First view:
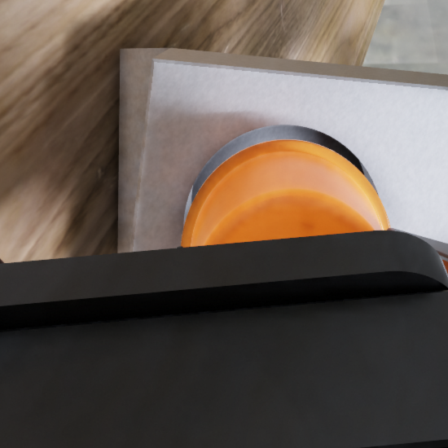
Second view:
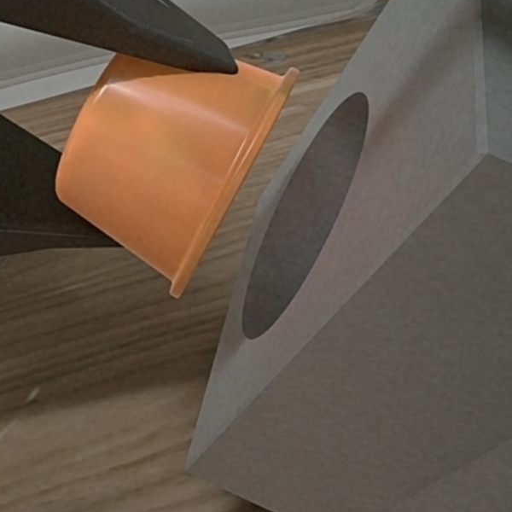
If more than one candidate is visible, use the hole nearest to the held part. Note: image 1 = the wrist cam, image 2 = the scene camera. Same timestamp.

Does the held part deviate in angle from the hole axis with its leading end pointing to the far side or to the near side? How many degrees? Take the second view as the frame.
Near side, 6 deg

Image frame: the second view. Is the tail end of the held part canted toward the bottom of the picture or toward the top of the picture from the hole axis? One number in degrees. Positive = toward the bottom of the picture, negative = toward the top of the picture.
-4

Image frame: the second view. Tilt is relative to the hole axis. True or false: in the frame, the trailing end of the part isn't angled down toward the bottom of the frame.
True

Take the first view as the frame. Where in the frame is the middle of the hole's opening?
(284, 227)

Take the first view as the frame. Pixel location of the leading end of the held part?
(287, 249)

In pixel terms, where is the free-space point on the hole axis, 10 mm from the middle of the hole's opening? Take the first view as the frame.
(285, 240)

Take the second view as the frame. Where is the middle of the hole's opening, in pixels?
(299, 214)

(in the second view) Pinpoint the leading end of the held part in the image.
(238, 185)

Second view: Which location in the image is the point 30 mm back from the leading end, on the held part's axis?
(131, 129)

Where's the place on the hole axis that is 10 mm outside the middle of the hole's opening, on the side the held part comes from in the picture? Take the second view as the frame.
(262, 197)

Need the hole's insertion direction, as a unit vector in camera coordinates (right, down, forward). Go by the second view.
[0.91, 0.41, -0.02]

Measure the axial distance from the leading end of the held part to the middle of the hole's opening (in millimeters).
16.4 mm

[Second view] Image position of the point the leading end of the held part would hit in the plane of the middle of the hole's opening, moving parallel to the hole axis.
(300, 213)

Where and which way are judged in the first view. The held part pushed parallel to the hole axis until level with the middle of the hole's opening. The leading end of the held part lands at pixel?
(283, 226)
